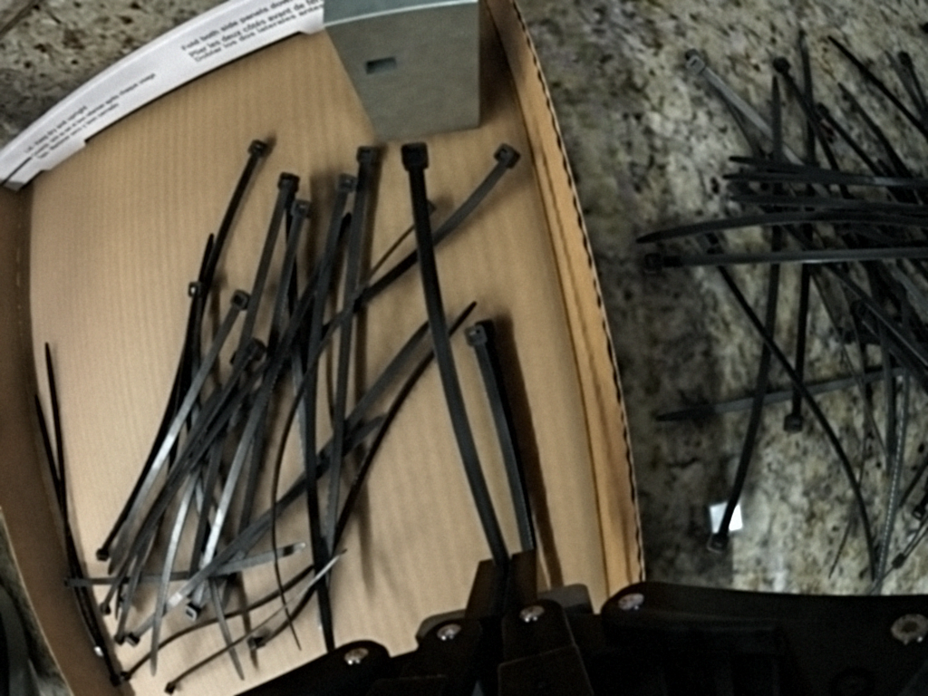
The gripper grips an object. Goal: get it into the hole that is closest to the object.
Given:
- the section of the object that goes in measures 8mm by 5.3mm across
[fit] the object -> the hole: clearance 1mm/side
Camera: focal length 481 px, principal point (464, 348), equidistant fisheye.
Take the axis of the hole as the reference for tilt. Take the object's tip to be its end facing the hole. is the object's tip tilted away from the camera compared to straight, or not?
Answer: yes

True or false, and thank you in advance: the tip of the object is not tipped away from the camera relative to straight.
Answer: False

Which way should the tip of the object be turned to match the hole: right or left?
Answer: Right

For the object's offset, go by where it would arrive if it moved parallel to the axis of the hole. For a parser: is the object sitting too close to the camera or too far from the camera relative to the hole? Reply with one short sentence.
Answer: It is too close to the camera.

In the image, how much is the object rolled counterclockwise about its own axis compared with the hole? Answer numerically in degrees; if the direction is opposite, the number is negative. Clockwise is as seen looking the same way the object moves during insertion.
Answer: -2

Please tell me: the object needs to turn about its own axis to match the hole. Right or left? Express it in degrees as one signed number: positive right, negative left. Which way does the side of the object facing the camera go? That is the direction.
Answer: -2

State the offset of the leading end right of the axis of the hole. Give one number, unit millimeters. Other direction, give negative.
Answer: 7.3

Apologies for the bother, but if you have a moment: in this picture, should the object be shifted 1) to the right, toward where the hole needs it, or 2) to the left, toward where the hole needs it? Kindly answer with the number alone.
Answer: 2

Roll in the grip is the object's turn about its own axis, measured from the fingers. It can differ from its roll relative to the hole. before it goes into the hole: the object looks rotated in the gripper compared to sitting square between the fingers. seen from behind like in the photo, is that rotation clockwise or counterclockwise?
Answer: clockwise

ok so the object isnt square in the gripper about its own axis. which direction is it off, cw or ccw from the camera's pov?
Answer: cw
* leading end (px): (412, 144)
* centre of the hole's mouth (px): (380, 65)
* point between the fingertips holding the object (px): (515, 586)
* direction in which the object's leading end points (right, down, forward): [-0.26, -0.96, 0.03]
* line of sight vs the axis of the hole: 54 degrees
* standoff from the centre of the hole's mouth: 29.6 mm
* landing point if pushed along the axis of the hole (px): (404, 61)
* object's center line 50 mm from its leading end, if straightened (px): (432, 319)
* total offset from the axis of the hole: 7.3 mm
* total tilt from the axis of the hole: 8 degrees
